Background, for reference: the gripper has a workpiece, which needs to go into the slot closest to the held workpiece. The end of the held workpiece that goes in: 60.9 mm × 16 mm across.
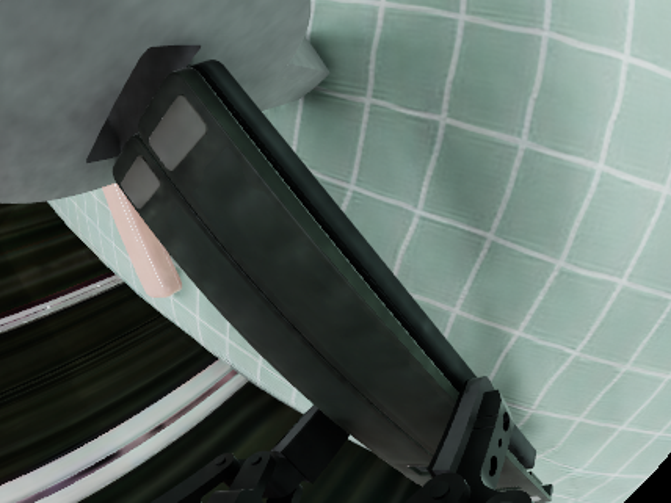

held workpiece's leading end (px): [151, 120]
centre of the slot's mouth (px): [132, 113]
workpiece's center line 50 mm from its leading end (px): [252, 250]
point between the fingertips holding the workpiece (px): [403, 407]
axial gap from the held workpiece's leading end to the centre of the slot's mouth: 4 mm
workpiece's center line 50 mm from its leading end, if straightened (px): [228, 268]
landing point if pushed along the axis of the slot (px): [146, 109]
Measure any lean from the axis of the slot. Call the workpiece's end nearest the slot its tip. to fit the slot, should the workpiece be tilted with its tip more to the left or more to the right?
right
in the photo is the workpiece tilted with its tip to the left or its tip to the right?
left
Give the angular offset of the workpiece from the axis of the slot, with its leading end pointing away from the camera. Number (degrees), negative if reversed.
-5.9
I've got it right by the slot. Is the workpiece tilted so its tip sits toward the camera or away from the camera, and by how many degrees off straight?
Tip toward the camera, 5.9°
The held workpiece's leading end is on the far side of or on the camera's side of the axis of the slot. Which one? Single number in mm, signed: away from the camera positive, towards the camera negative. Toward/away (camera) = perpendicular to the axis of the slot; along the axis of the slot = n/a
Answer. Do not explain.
1
